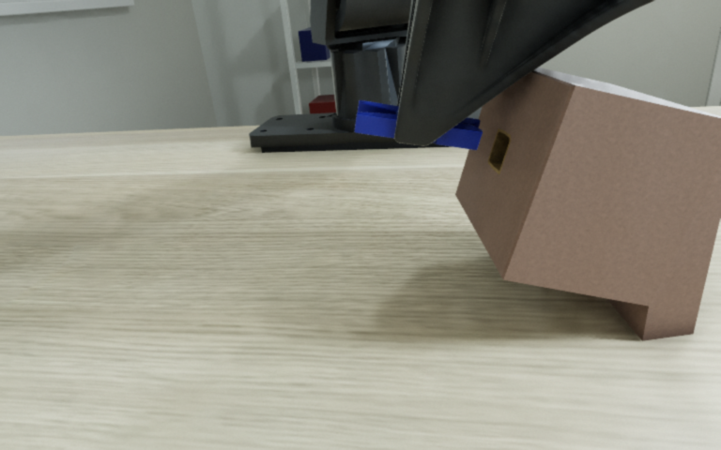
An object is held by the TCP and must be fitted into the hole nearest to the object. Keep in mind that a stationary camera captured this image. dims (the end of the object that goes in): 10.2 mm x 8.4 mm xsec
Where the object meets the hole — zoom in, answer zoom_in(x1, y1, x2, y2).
zoom_in(430, 90, 530, 190)
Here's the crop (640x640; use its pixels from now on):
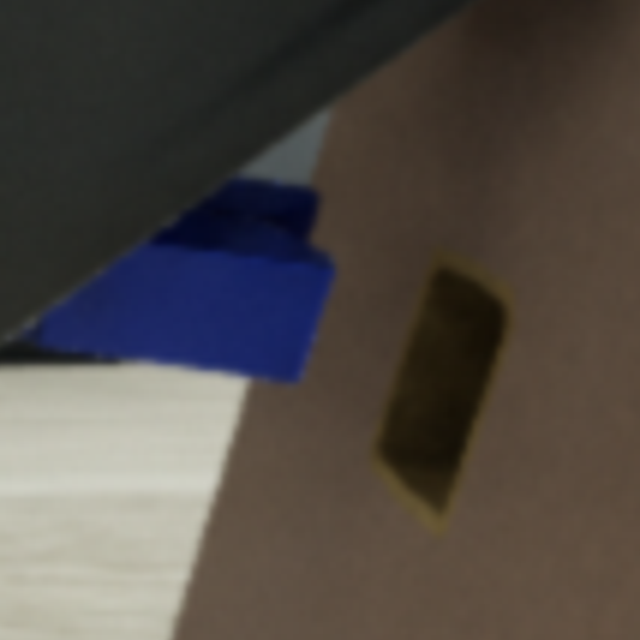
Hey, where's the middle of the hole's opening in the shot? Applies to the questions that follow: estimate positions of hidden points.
x=440, y=385
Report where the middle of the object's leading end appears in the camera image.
x=312, y=287
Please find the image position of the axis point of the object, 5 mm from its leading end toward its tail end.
x=225, y=273
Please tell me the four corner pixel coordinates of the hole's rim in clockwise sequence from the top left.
x=440, y=252, x=511, y=310, x=440, y=524, x=375, y=452
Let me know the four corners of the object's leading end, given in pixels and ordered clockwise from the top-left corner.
x=323, y=187, x=338, y=270, x=300, y=387, x=287, y=302
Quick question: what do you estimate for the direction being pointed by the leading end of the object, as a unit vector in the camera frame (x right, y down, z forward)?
[0.99, 0.15, 0.01]
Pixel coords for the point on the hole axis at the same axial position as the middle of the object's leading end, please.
x=322, y=360
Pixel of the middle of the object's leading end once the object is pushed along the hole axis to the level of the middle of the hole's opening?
x=427, y=311
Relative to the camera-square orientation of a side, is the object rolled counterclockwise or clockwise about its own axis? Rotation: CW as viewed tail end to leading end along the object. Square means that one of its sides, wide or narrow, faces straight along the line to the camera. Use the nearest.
clockwise
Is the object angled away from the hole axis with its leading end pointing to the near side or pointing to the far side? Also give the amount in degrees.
near side, 5°
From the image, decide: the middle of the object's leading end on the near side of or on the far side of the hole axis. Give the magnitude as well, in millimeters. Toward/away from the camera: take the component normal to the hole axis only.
far side, 5.3 mm
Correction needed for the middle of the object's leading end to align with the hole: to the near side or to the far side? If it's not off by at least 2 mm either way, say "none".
near side
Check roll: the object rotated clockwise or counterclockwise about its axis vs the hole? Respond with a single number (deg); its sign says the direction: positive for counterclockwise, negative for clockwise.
-18
